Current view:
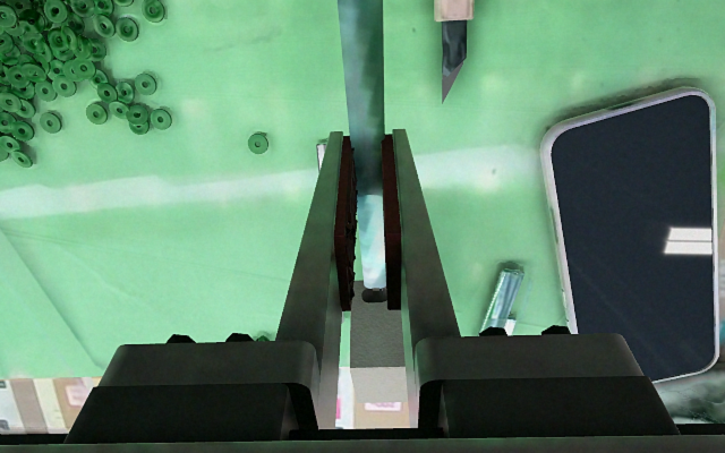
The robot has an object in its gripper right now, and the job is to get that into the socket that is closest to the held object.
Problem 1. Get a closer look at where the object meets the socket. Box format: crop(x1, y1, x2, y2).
crop(310, 220, 430, 340)
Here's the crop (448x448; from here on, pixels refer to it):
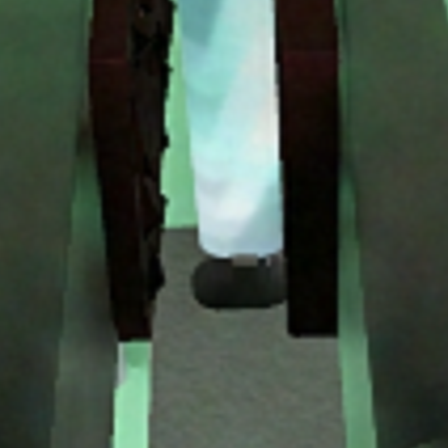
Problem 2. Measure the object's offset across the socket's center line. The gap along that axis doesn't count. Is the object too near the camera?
Yes
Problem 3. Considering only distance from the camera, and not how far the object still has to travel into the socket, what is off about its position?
It is too close to the camera
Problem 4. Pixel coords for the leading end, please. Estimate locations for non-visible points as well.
[243, 241]
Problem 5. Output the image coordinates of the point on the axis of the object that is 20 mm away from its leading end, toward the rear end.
[237, 135]
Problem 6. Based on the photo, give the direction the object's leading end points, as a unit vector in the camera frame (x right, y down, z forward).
[0.05, 0.60, 0.80]
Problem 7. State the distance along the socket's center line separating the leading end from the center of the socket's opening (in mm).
13.8
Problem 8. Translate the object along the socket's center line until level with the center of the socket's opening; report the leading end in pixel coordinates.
[247, 303]
